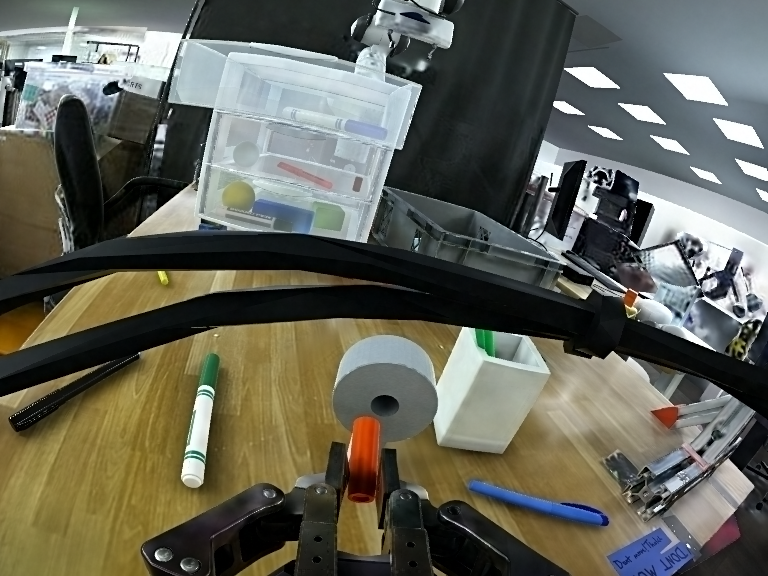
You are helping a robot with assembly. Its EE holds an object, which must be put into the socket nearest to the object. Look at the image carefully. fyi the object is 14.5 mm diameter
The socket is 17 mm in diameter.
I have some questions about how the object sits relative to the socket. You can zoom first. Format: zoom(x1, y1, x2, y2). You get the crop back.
zoom(260, 380, 430, 550)
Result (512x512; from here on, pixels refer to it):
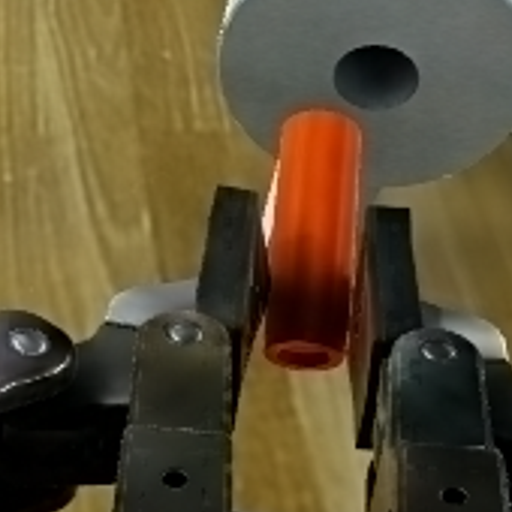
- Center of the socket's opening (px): (376, 78)
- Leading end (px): (321, 131)
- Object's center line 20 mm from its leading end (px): (314, 223)
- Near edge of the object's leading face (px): (322, 109)
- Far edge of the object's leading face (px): (320, 152)
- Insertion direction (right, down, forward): [0.03, -0.37, 0.93]
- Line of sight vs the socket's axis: 40.0 degrees
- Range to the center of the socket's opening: 22.4 cm
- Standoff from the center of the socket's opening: 16.3 mm
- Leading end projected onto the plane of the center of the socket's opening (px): (327, 76)
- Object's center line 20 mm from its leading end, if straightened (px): (313, 208)
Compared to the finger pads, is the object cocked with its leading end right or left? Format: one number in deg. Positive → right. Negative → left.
0.5
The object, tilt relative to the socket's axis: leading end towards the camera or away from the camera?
Towards
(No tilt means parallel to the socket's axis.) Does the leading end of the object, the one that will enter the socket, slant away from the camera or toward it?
toward
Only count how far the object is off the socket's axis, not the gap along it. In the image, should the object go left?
No
